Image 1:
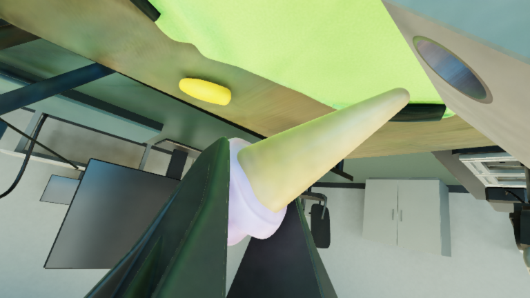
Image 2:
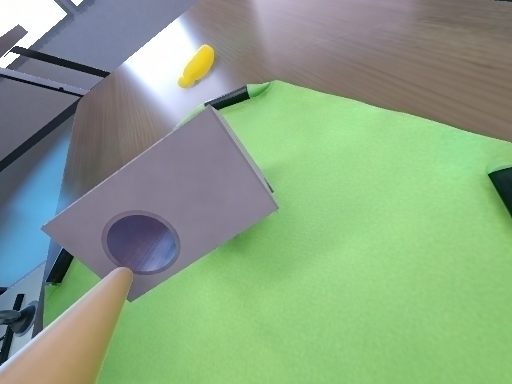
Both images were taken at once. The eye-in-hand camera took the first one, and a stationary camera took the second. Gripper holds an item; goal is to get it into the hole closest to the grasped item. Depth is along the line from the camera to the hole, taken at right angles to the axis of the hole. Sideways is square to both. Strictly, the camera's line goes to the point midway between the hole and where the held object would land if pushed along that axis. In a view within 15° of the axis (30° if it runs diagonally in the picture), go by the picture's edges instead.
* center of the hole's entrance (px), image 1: x=448, y=69
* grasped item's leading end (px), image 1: x=408, y=91
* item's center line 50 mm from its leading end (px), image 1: x=274, y=170
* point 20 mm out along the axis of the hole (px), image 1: x=384, y=120
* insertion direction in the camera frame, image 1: [0.63, -0.63, -0.45]
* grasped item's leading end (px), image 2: x=126, y=269
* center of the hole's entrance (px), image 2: x=141, y=244
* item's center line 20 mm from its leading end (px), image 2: x=72, y=346
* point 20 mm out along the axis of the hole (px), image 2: x=106, y=289
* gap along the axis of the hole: 1.0 cm
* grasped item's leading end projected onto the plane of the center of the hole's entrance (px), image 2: x=141, y=249
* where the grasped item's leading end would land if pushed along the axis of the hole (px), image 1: x=442, y=64

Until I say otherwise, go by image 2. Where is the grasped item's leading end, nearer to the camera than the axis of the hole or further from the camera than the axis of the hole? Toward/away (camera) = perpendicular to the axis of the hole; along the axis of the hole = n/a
further

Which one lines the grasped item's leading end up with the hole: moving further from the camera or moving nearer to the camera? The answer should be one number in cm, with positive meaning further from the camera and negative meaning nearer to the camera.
-0.2

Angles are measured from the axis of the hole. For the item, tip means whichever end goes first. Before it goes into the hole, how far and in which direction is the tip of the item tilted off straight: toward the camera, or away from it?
11° toward the camera

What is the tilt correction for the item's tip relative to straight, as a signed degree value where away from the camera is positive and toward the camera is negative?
+11°
